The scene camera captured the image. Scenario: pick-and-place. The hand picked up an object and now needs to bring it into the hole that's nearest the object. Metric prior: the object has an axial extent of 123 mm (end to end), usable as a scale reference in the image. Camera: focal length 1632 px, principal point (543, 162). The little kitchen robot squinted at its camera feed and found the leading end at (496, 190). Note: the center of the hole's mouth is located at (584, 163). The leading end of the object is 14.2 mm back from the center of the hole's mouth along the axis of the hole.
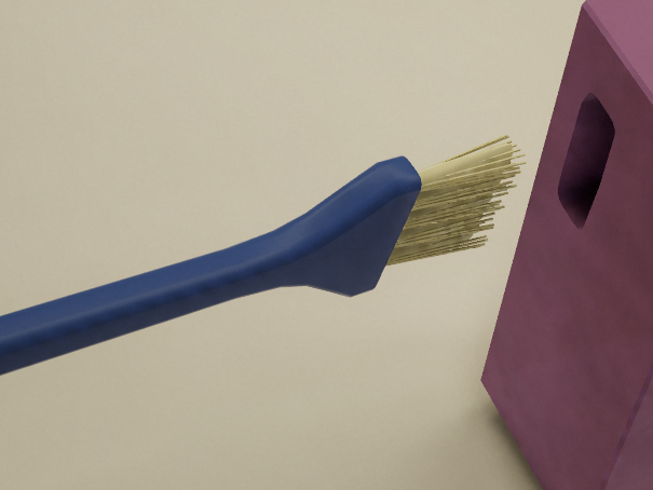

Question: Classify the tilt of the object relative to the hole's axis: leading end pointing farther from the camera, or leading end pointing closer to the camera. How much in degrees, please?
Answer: 14° farther
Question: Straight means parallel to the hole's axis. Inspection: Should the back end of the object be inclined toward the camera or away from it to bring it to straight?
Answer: The back end should be inclined 14° away from the camera.
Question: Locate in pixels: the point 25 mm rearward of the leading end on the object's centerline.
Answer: (330, 242)
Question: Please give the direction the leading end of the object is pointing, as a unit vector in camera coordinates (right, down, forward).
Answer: [0.75, -0.23, 0.62]
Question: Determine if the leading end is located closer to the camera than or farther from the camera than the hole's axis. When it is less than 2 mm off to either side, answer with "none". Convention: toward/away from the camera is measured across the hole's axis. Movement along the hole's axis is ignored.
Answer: closer
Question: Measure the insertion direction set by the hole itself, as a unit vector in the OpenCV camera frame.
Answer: [0.86, -0.29, 0.42]
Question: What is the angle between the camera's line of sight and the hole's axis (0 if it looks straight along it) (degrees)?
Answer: 64
